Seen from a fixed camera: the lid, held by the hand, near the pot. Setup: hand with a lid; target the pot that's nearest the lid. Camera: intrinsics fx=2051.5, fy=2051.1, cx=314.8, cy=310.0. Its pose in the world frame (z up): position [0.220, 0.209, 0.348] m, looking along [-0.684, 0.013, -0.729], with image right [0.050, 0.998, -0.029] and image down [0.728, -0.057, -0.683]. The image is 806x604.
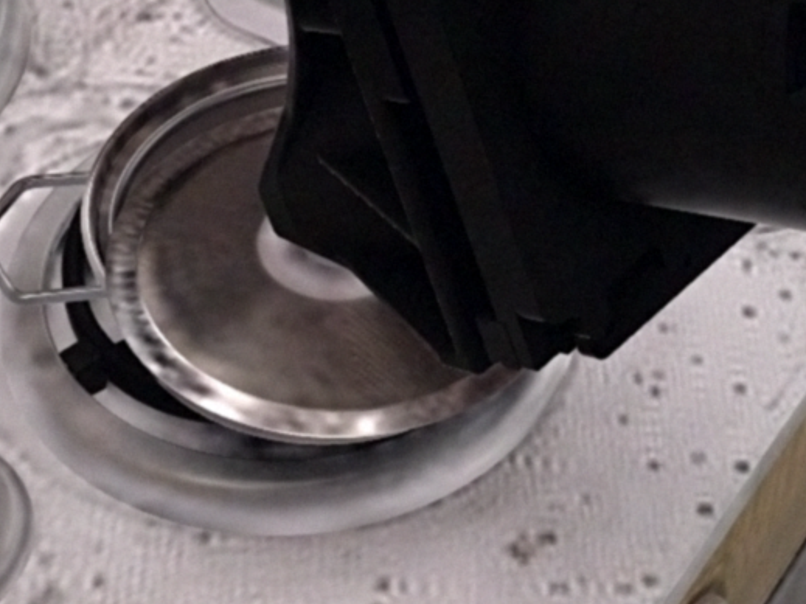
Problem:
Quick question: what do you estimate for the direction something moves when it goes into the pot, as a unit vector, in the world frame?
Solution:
[0.00, 0.00, -1.00]

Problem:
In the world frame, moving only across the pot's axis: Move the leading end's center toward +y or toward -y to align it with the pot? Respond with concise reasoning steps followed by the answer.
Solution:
Move to the right ≈ -2.8 mm, along [0.03, 1.00, 0.00]
Move away from the viewer ≈ 20.5 mm, along [-1.00, 0.03, 0.00]
y: -2.8 × 1.0 + 20.5 × 0.03 = -2.2 mm
=> -y

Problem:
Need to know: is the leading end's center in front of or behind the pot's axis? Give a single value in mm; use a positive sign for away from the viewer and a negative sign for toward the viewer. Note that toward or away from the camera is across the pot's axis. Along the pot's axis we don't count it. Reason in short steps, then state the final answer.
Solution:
Leading end at (339, 257), pot at (323, 196)
Gap along the axis ≈ 2.4 mm
Pushed straight in, it lands at (339, 266)
Its miss has a component of 69.7 px toward the viewer
Scale that way ≈ 3.41 px/mm
Offset = 69.7 / 3.41 = 20.4 mm
=> -20.4

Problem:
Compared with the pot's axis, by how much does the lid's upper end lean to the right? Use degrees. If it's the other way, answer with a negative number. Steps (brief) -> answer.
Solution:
Leading end at (339, 257)
10 mm back along its center line: (338, 222)
If it were straight, that would be at (338, 222)
The difference has a component of 0.5 px to the right
At about 5.04 px/mm, that's 0.5 / 5.04 = 0.1 mm
Its upper end leans asin(0.1 / 10) = 1° that way, so its leading end points to the left
=> 1

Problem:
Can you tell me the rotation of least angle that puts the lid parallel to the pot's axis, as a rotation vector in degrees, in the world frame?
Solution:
[1, 0, 0]

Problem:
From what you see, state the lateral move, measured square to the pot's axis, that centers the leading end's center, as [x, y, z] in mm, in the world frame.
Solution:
[-20.5, -2.2, 0.0]

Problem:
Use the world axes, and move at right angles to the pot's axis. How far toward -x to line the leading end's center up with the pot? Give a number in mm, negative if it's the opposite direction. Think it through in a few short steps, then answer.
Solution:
Move to the right ≈ -2.8 mm, along [0.03, 1.00, 0.00]
Move away from the viewer ≈ 20.5 mm, along [-1.00, 0.03, 0.00]
x: -2.8 × 0.03 + 20.5 × -1.0 = -20.6 mm
=> 20.6
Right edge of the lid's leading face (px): (573, 251)
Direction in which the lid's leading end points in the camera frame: [0.02, 0.68, 0.73]
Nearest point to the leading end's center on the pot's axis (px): (323, 188)
